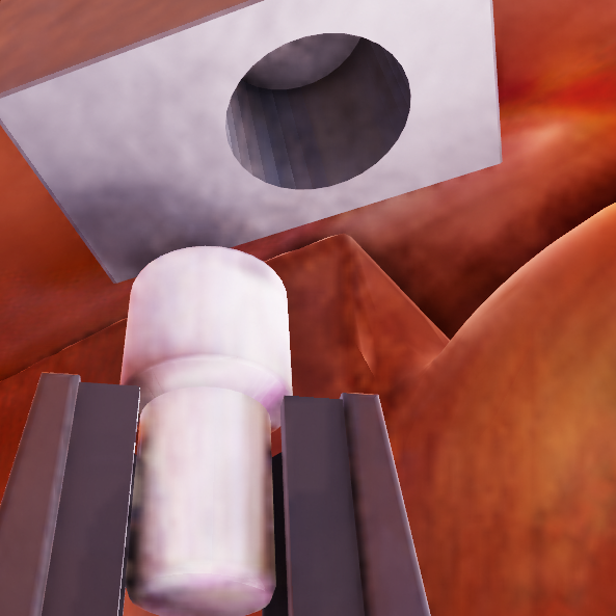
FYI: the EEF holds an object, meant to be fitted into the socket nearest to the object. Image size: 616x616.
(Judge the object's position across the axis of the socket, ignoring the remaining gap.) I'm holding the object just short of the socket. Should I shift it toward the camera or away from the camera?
I should shift it toward the camera.
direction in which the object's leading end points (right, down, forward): [0.01, -0.77, 0.64]
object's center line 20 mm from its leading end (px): (205, 408)
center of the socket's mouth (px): (318, 118)

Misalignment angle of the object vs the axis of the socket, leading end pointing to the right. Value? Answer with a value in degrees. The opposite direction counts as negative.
6.4

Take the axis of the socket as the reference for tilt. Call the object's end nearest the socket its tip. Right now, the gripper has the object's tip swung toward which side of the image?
Right
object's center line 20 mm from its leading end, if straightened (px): (221, 406)
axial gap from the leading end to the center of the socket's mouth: 13.5 mm
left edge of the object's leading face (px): (133, 305)
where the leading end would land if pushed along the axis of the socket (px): (201, 235)
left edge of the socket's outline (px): (226, 138)
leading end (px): (209, 296)
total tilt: 6.4°
